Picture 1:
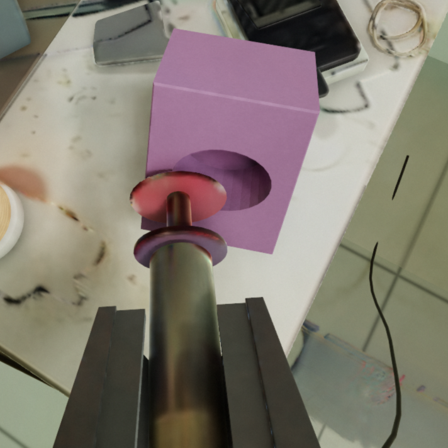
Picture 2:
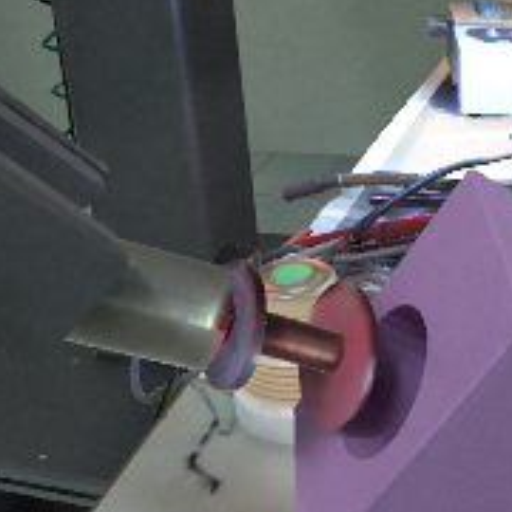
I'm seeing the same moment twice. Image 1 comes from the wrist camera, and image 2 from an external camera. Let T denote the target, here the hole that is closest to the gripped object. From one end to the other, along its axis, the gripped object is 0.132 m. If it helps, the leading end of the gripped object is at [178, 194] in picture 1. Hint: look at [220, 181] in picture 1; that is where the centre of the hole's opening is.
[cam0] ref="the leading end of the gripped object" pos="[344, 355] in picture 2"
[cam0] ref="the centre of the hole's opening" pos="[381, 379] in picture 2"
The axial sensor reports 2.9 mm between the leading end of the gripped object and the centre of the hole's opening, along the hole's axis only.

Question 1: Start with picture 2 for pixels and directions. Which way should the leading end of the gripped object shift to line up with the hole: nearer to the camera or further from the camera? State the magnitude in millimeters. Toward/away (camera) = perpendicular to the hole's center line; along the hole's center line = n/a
15.5 mm nearer
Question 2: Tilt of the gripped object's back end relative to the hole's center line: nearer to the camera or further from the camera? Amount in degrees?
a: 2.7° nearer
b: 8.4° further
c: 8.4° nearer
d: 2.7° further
c
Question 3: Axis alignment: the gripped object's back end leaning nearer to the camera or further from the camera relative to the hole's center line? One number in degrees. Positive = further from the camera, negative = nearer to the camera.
-8.4
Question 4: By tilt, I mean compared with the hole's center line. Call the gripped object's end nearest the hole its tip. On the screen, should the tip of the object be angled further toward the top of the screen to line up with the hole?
No
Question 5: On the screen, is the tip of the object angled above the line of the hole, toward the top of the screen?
Yes
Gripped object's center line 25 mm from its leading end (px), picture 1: [180, 252]
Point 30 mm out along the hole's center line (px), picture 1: [211, 247]
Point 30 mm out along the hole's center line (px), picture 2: [233, 311]
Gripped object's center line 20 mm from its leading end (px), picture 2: [252, 330]
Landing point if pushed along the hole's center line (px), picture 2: [357, 361]
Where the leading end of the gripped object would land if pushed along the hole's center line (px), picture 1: [179, 188]
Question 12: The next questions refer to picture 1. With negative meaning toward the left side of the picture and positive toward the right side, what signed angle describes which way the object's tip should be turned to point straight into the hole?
+11.5°
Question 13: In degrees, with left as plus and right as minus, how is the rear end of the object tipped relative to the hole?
-11.5°
